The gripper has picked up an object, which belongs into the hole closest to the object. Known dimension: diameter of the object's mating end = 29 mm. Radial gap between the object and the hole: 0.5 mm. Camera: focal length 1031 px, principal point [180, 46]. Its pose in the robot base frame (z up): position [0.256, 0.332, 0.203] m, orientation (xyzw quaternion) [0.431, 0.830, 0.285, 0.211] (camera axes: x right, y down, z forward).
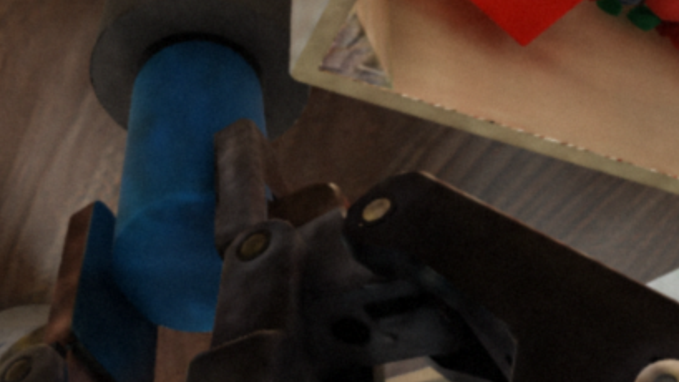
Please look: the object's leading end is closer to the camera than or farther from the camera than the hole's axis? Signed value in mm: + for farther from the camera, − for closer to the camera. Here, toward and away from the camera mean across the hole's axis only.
0.3
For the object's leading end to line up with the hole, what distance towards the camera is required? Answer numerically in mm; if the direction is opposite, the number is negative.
0.3
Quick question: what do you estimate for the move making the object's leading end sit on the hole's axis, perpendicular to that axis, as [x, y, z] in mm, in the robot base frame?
[-0.2, -0.2, 0.0]
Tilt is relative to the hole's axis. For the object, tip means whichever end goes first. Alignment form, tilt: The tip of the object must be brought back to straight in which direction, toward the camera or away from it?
The tip must be brought back 15.0° toward the camera.
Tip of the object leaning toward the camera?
No
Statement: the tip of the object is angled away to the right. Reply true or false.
false
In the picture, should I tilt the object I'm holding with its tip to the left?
No
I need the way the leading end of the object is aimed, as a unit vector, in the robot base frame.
[0.26, 0.07, -0.96]
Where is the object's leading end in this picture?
[197, 97]
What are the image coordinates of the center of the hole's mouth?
[199, 82]
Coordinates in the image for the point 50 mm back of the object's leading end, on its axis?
[196, 234]
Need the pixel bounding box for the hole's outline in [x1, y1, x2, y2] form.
[133, 31, 265, 129]
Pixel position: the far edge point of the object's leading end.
[190, 152]
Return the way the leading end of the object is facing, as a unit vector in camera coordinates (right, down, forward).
[0.02, -0.45, 0.89]
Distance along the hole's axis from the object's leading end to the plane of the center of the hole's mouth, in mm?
4.7 mm
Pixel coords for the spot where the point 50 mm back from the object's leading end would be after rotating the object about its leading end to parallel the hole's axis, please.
[172, 282]
